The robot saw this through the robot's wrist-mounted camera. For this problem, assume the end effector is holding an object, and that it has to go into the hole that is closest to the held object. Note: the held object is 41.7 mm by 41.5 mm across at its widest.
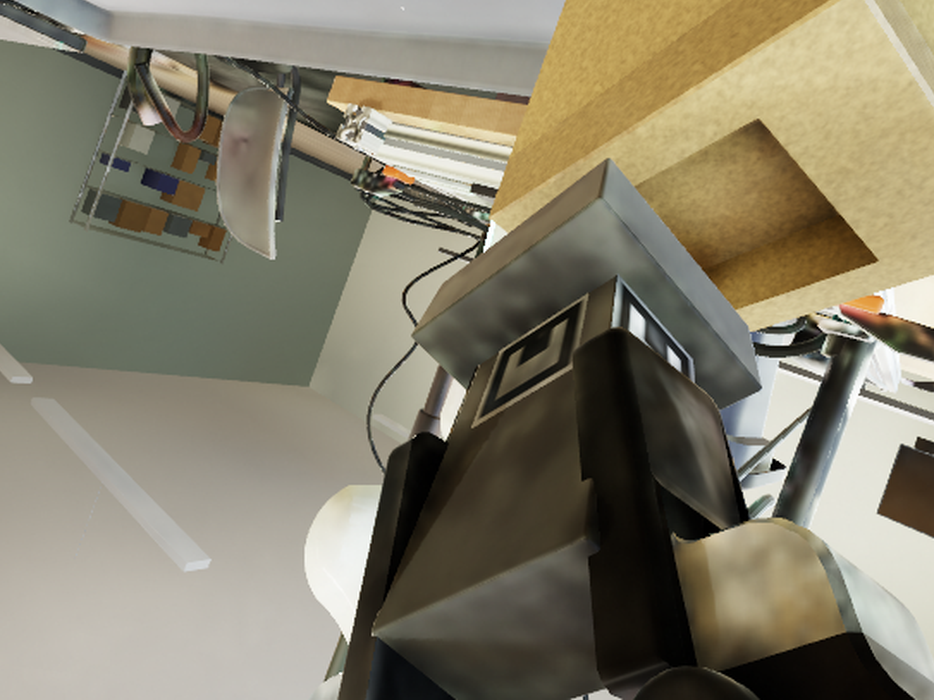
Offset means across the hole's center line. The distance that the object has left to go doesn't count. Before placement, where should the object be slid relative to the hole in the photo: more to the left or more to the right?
It should be slid more to the right.
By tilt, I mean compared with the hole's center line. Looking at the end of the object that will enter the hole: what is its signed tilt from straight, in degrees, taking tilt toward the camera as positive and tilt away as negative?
-22.8°
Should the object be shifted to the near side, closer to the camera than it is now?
No
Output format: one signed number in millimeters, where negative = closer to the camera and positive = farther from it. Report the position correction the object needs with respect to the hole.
4.8
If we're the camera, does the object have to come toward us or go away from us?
away from us
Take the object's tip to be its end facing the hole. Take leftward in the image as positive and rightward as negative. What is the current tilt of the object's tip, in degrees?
3.1°
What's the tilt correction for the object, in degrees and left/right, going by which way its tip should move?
3.1° right
